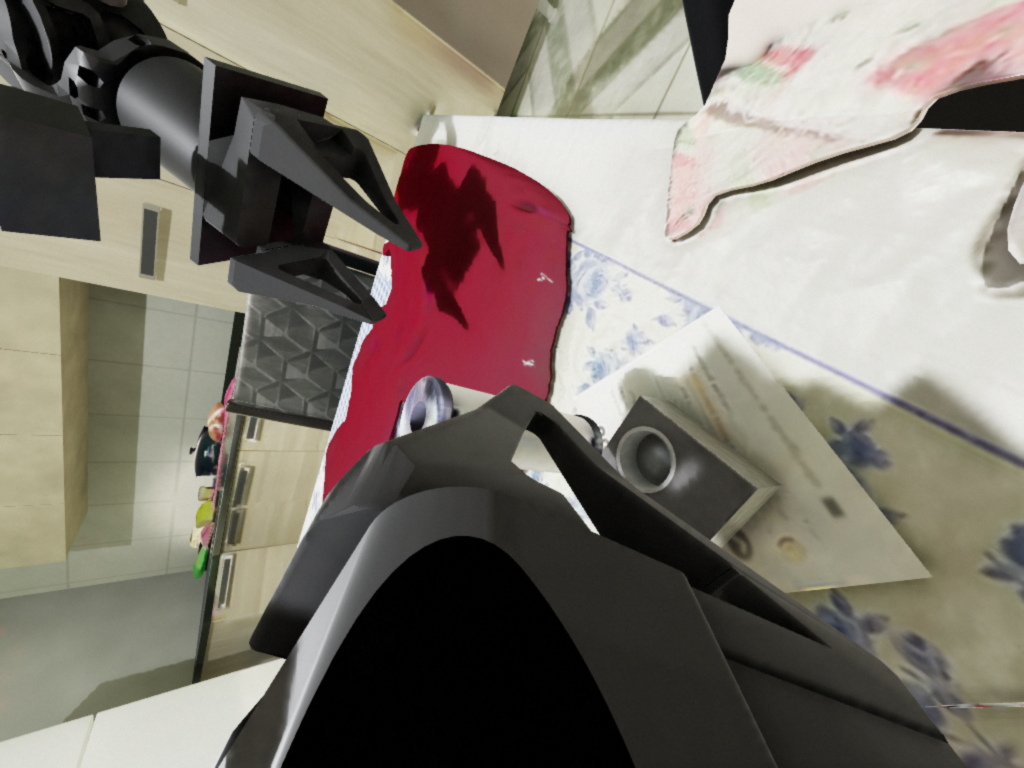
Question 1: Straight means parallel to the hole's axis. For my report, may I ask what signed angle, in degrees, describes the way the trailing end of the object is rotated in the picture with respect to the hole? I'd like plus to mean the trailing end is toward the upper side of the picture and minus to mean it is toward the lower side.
+5.6°
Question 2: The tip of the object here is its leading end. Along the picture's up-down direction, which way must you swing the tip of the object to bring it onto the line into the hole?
Upward
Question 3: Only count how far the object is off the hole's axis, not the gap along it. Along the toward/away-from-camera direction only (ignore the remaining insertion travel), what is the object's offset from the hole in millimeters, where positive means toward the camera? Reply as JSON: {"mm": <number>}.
{"mm": -3}
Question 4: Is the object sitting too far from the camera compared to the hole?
Yes
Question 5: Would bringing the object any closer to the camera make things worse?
No
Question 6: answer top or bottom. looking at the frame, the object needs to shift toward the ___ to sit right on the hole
bottom
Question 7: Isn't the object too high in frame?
Yes
